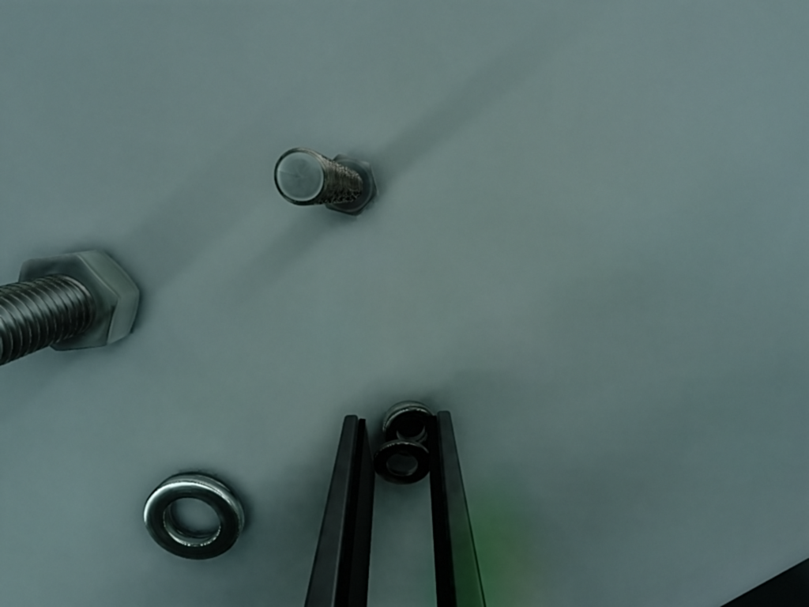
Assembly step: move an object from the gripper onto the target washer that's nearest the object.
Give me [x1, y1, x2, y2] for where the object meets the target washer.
[330, 390, 470, 530]
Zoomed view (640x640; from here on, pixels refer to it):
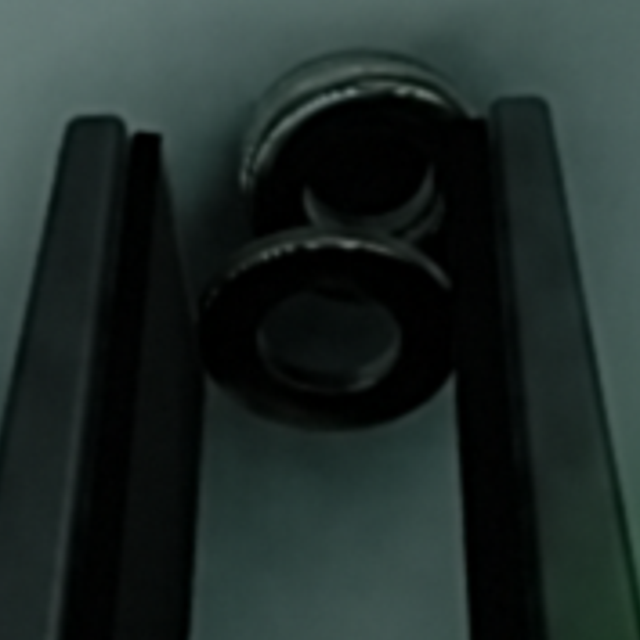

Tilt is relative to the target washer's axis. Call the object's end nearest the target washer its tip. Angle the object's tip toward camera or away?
away

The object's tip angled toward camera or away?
toward

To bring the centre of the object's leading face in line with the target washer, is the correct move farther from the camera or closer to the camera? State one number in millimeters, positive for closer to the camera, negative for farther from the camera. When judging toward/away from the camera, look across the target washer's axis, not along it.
7.1

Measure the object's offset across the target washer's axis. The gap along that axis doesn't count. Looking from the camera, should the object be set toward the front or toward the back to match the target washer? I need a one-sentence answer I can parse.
It should be set toward the front.

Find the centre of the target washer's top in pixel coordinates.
x=372, y=198

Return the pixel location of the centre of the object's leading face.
x=329, y=320

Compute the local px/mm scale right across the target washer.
13.1

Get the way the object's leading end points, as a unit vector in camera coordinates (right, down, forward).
[0.01, -0.44, 0.90]

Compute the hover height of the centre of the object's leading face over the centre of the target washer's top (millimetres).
5.1

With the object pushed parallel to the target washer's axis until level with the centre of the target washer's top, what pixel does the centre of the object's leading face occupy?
x=330, y=278
